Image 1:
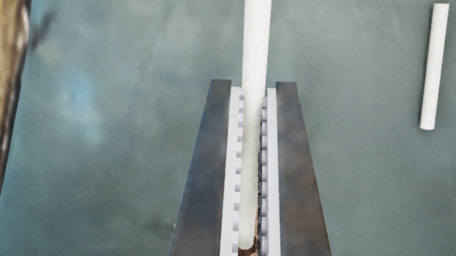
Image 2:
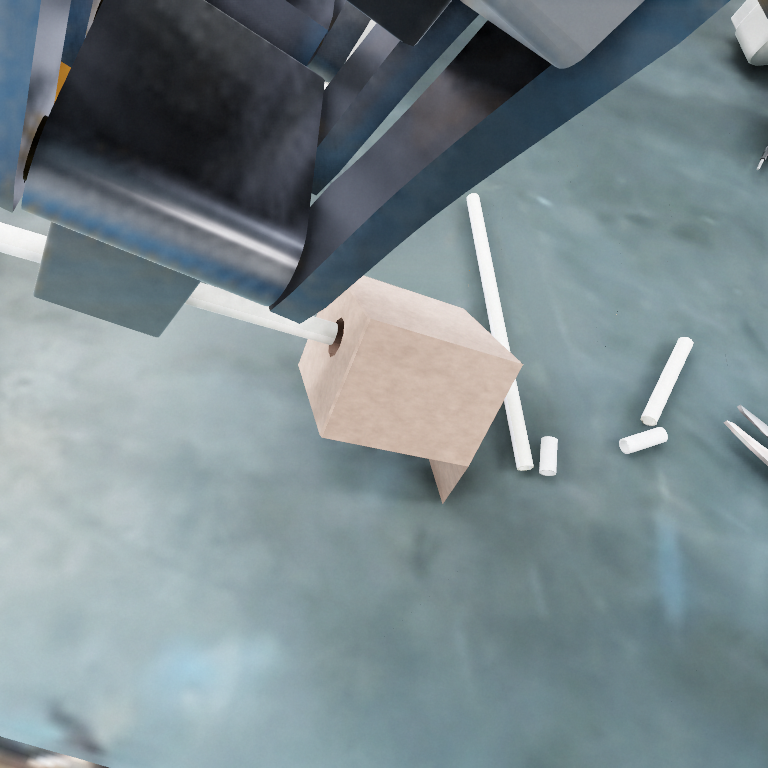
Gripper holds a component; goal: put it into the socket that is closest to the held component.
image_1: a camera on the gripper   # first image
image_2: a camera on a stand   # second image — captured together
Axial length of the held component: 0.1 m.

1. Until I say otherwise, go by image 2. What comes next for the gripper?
It's lined up and straight, so guide it straight in.
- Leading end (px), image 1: [244, 242]
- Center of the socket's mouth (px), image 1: [243, 243]
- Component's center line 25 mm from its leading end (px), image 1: [247, 187]
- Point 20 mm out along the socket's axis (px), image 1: [244, 200]
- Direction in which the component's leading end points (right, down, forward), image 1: [-0.01, 0.78, 0.63]
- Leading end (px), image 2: [333, 334]
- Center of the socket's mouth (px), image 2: [336, 337]
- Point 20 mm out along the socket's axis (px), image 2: [252, 314]
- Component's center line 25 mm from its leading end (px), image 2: [227, 303]
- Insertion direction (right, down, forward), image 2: [0.89, 0.22, 0.40]
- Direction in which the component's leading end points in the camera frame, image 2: [0.89, 0.24, 0.39]
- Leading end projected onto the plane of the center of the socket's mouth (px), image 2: [336, 335]
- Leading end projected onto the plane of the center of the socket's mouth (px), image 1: [244, 244]
